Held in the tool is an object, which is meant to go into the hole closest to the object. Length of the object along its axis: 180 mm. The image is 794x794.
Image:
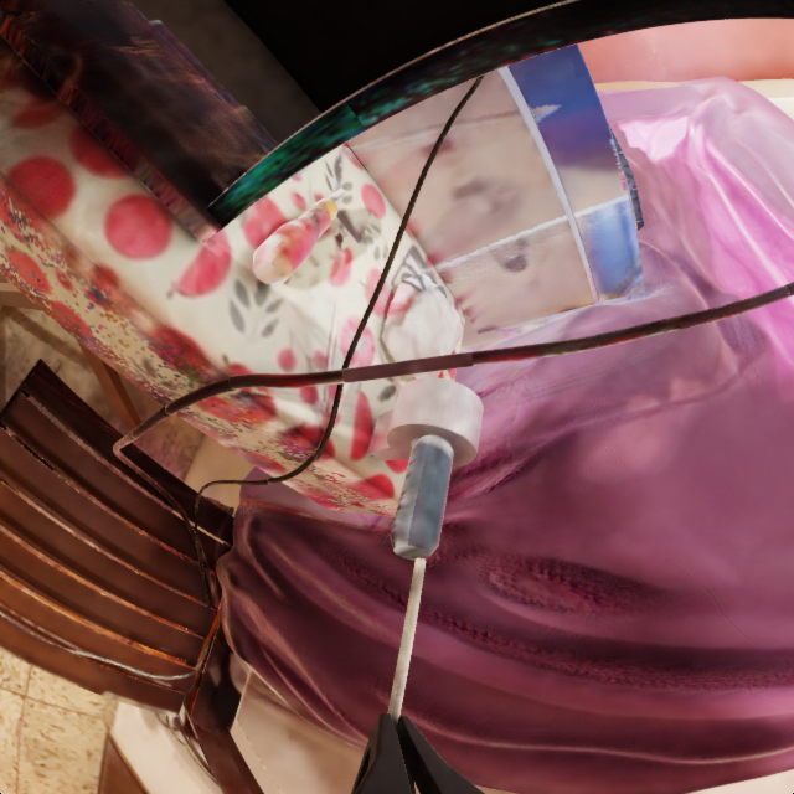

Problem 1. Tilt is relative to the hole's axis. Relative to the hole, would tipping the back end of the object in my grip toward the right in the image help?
No
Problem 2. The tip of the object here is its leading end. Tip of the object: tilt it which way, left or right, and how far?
2° to the right
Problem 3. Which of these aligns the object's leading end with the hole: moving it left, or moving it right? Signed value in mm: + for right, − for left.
-1
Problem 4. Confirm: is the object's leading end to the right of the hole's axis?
Yes
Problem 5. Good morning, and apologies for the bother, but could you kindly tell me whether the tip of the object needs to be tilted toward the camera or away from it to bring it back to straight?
Toward
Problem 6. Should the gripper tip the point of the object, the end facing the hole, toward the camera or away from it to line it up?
Toward the camera
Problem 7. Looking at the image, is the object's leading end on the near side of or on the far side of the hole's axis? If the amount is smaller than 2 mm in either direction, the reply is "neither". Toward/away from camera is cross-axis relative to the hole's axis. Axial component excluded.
Near side
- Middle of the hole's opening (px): (430, 448)
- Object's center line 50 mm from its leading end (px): (419, 527)
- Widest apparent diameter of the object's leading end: 34 px
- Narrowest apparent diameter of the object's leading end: 22 px
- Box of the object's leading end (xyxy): [417, 433, 451, 455]
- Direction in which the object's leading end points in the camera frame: [0.19, -0.68, 0.71]
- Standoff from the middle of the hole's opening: 3 mm
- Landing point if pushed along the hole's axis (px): (435, 440)
